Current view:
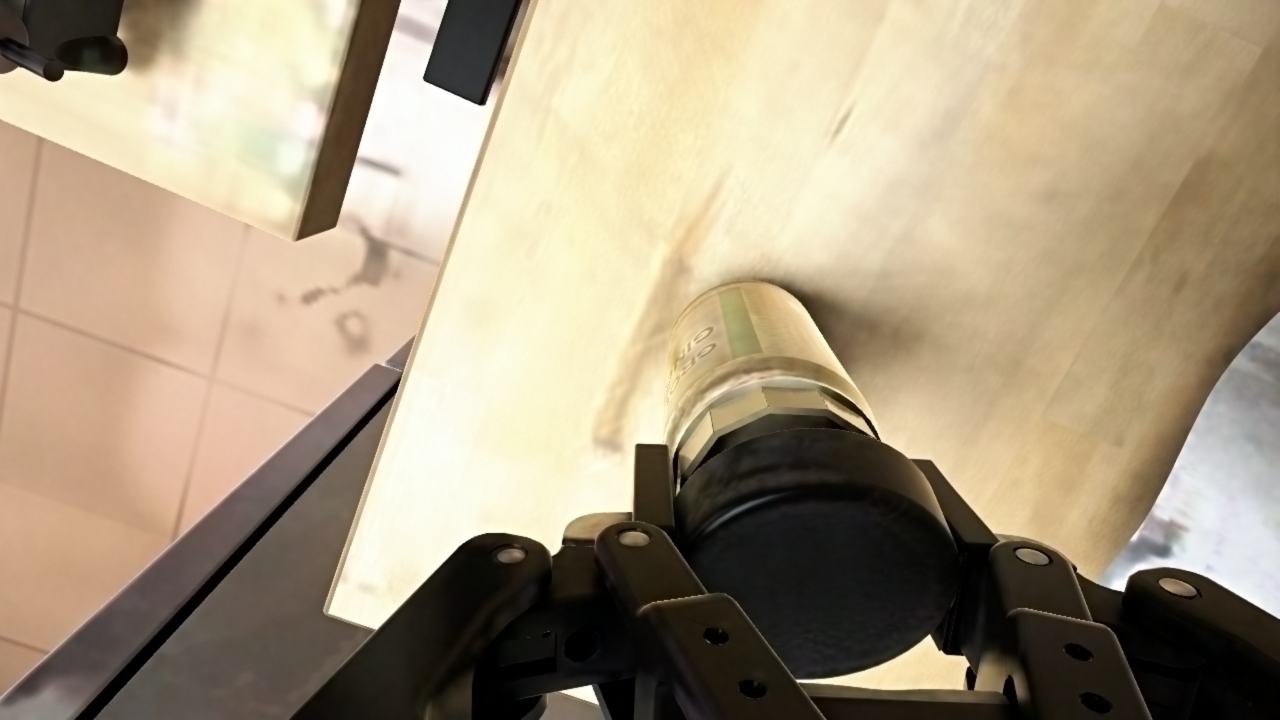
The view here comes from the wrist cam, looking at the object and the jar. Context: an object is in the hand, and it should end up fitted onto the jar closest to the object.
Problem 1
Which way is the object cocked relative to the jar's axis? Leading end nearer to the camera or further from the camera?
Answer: nearer

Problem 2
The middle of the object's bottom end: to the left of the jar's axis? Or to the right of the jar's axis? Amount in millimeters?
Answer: 1.1 mm right

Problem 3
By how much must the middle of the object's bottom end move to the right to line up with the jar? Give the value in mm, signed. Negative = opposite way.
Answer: -1.1

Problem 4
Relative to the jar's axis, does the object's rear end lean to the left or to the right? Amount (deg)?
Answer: 5° left

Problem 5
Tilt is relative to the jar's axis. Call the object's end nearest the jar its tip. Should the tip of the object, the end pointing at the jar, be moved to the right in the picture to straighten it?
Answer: No

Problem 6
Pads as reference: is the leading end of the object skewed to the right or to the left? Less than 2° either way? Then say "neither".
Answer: neither
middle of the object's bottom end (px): [799, 529]
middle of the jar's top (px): [786, 509]
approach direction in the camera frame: [0.02, -0.30, 0.95]
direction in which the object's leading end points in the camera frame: [0.02, -0.54, 0.84]
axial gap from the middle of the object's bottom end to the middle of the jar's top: 8.0 mm
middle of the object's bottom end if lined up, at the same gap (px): [793, 530]
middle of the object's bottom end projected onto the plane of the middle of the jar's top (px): [792, 508]
